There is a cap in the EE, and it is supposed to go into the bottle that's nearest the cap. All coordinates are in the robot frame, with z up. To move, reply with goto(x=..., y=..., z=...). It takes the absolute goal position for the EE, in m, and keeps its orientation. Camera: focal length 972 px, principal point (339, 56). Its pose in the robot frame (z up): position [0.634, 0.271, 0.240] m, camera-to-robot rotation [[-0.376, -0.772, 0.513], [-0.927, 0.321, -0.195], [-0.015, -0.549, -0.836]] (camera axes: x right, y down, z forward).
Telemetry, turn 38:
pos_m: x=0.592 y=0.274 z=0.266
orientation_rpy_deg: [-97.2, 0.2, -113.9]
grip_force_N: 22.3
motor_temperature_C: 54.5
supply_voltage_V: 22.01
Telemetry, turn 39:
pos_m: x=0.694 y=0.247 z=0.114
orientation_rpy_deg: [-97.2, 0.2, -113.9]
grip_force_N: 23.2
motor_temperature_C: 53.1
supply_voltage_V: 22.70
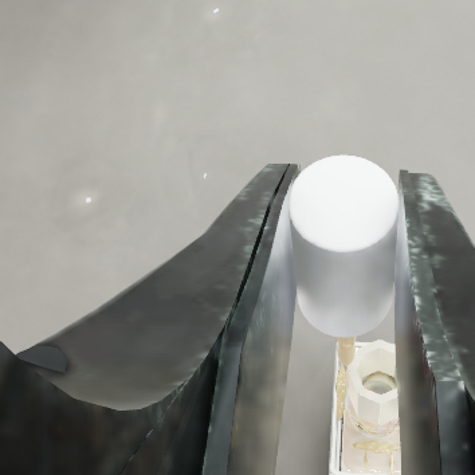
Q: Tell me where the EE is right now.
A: x=0.694 y=0.247 z=0.114

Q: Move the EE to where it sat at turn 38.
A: goto(x=0.592, y=0.274, z=0.266)

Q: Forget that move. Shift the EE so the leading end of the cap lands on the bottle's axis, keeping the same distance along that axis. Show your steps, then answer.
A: Now at x=0.694 y=0.247 z=0.114
Move by x=-0.004 y=-0.005 z=0.000
x: 0.694 - 0.004 = 0.690
y: 0.247 - 0.005 = 0.242
z: 0.114 + 0.000 = 0.114
=> goto(x=0.690, y=0.242, z=0.114)

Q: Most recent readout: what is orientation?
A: [-97.2, 0.2, -113.9]

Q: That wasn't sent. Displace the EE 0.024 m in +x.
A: goto(x=0.718, y=0.247, z=0.114)
